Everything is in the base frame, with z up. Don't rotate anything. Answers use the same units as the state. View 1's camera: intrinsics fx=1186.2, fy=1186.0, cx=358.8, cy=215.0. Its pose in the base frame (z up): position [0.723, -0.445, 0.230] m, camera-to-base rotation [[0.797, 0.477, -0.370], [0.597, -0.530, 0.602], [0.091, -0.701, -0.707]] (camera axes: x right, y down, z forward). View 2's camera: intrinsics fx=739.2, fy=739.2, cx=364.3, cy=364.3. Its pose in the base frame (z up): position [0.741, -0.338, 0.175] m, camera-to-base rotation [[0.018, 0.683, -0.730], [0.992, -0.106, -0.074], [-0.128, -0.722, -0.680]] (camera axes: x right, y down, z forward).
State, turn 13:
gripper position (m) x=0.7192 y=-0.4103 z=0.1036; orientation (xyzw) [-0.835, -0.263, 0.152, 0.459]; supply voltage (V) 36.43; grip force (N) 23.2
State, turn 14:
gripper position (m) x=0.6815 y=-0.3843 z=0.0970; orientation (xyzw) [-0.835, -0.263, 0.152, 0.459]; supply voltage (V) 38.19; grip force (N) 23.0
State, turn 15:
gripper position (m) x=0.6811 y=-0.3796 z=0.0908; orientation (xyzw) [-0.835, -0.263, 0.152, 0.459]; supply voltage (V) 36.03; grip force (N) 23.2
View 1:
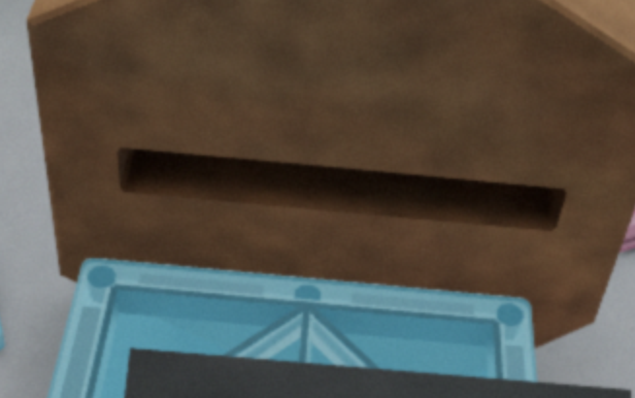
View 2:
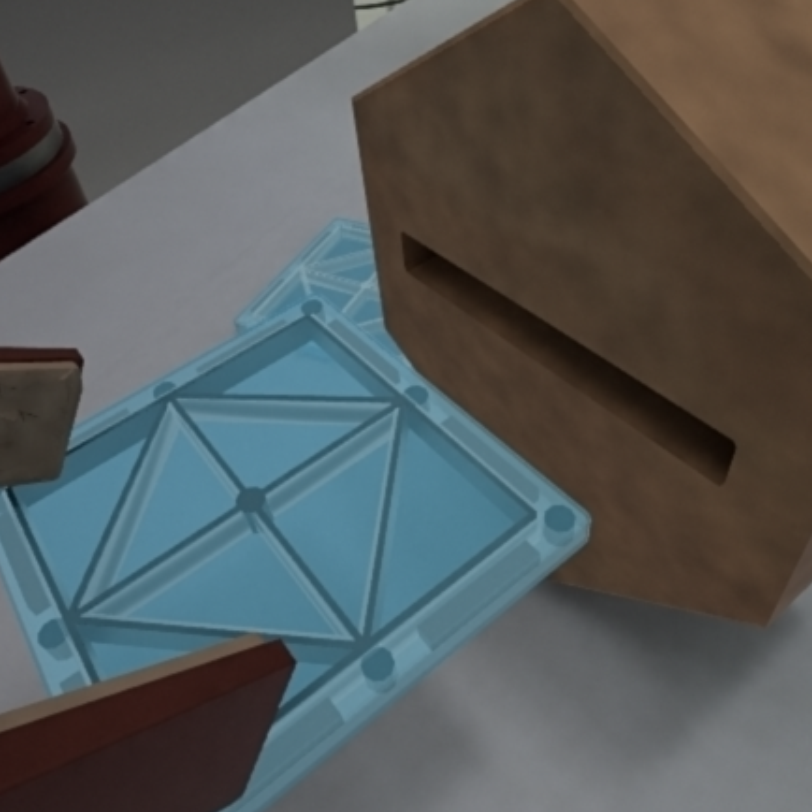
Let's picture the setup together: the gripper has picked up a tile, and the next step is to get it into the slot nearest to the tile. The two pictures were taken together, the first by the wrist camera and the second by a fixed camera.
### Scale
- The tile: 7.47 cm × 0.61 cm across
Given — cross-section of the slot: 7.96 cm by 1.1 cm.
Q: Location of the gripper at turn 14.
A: x=0.6815 y=-0.3843 z=0.0970
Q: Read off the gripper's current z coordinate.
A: 0.0908
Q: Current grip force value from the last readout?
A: 23.2 N
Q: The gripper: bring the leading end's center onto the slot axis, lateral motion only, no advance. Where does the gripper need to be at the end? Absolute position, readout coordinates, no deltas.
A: x=0.6847 y=-0.3771 z=0.0937
